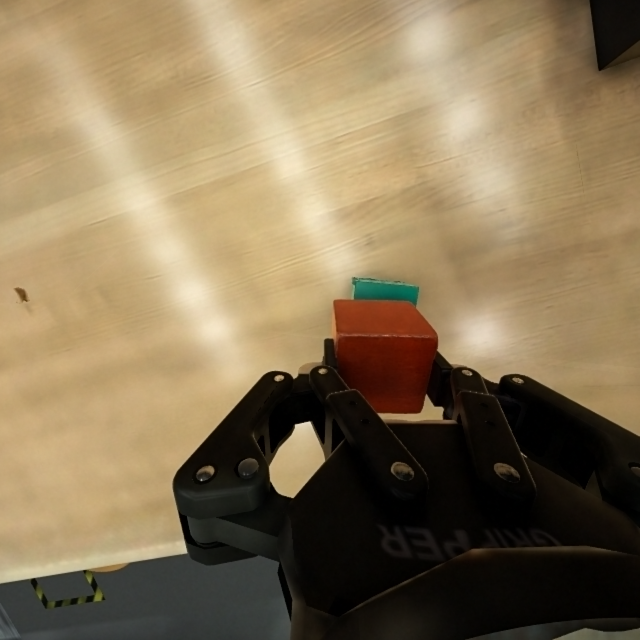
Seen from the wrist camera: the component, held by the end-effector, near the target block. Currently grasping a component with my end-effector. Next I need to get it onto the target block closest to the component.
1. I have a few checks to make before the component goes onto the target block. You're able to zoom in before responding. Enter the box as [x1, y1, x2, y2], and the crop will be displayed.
[290, 210, 490, 410]
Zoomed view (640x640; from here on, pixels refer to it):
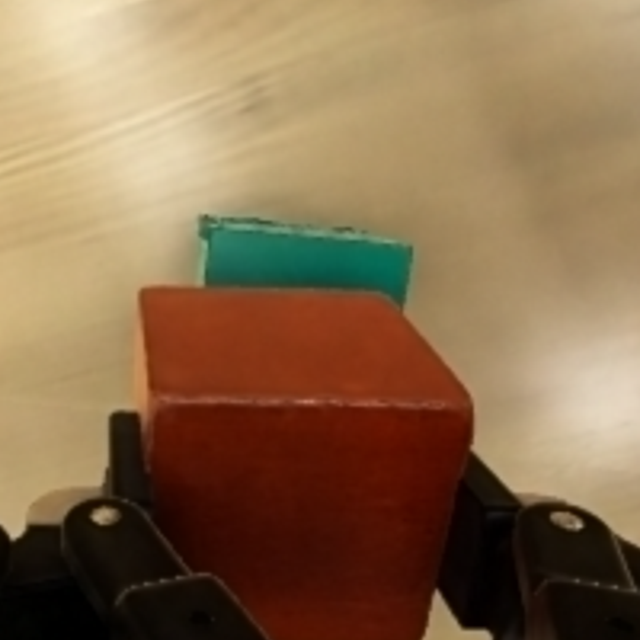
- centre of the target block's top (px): (294, 335)
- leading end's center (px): (249, 395)
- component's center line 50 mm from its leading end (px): (298, 537)
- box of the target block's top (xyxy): [181, 224, 416, 443]
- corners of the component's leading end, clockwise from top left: (137, 283), (384, 289), (349, 494), (127, 489)
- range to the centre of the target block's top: 19.5 cm
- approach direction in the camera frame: [0.08, -0.18, 0.98]
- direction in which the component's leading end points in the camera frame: [0.00, -0.42, 0.91]
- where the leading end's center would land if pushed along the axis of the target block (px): (245, 386)
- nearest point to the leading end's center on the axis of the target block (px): (300, 341)

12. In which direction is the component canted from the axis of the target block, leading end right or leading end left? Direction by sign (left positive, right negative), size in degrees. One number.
4

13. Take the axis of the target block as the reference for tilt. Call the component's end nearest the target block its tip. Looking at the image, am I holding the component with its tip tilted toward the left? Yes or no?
Yes

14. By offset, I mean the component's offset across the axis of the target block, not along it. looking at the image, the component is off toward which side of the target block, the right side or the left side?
the left side

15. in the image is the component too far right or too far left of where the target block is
too far left

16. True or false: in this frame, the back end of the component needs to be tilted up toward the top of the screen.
True

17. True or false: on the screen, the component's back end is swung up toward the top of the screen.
False

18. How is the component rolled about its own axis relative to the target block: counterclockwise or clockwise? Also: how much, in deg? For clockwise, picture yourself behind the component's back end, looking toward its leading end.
counterclockwise, 4°

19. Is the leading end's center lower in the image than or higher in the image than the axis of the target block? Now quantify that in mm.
lower, 11.9 mm

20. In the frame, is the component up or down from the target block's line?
It's down from the line in the frame.

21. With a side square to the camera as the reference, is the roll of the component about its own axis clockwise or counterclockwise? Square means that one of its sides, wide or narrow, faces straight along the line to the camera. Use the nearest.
clockwise
